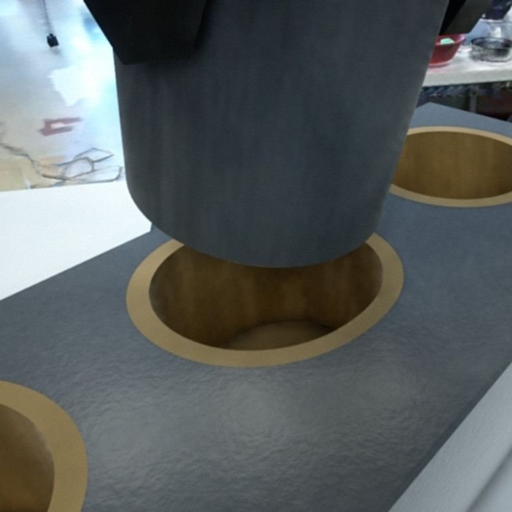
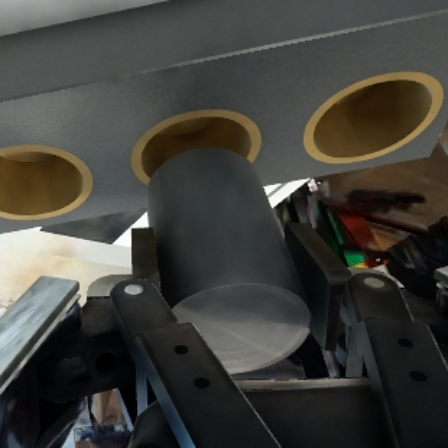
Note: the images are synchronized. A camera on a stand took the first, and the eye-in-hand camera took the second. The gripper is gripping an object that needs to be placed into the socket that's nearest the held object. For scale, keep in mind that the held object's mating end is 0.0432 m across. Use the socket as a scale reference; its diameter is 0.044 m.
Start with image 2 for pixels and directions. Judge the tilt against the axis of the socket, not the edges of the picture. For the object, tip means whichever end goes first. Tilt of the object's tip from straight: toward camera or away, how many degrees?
Away, 16°
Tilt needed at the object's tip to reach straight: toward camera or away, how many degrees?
Toward, 16°
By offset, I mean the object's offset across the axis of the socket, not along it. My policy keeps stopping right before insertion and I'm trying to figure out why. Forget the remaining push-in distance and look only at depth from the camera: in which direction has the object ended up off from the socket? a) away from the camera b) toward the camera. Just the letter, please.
b
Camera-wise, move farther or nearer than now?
Farther
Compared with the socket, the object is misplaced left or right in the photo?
Left
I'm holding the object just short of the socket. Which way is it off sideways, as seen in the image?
Left.
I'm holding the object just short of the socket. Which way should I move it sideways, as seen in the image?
Right.
